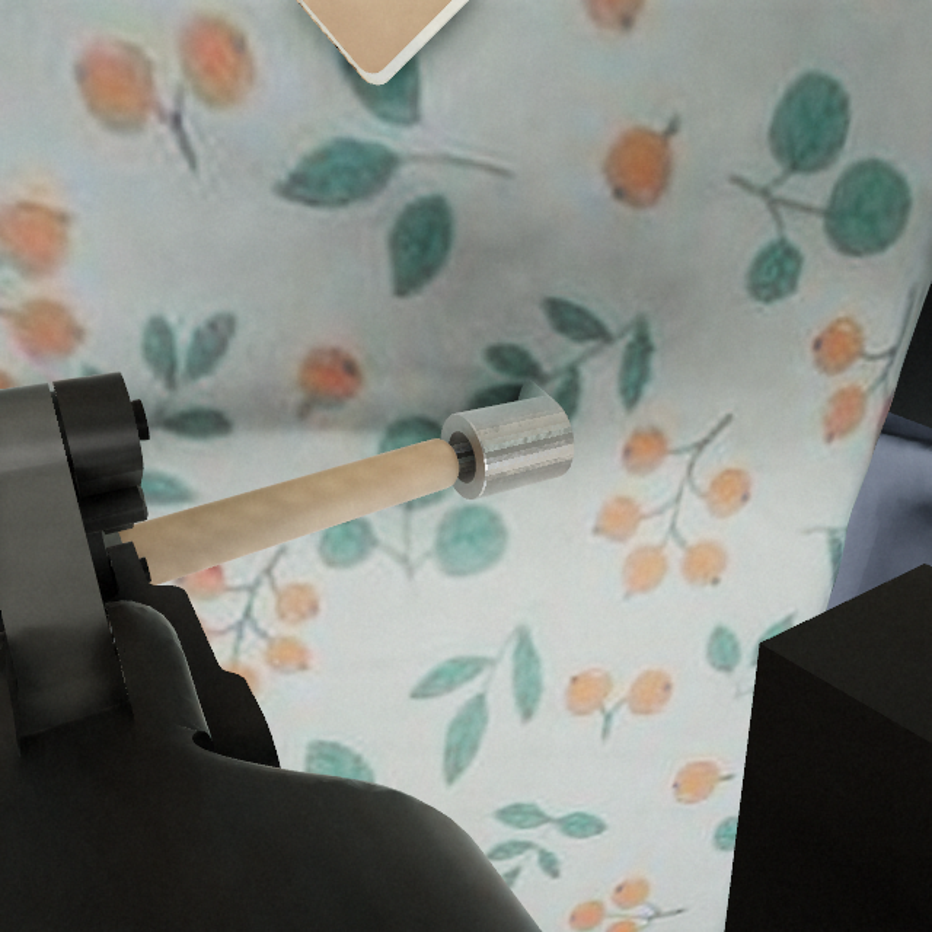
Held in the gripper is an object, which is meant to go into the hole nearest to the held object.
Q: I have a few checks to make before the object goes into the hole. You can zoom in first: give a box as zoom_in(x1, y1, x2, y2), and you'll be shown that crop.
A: zoom_in(300, 330, 520, 550)
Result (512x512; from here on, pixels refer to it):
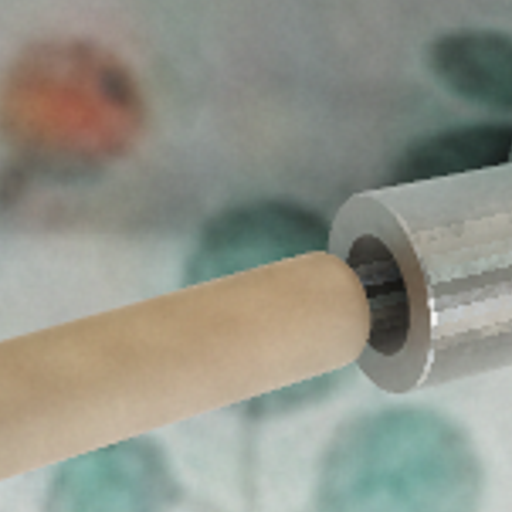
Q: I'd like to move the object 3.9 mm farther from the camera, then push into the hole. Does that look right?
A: Not yet. That move goes the wrong way. Swing the object's back end 3° up in the image and 6° farther from the camera, pivoting on its leading end. Move the object 3.9 mm closer to the camera. Then guide it straight in.
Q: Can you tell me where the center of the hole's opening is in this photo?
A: [376, 295]
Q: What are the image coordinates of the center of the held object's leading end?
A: [351, 301]
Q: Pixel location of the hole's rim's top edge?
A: [362, 234]
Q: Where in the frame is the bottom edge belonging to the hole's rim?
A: [391, 355]
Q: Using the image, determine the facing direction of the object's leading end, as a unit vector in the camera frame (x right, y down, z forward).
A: [0.78, -0.25, 0.57]
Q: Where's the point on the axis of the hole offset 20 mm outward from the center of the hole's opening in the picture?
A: [245, 326]
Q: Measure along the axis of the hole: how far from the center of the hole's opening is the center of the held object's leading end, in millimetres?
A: 2.1 mm
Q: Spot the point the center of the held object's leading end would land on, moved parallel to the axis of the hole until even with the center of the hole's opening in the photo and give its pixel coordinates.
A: [363, 298]
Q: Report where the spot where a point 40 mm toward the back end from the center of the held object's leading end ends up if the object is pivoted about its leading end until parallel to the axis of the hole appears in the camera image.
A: [77, 366]
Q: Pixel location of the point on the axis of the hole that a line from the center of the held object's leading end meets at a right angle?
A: [363, 298]
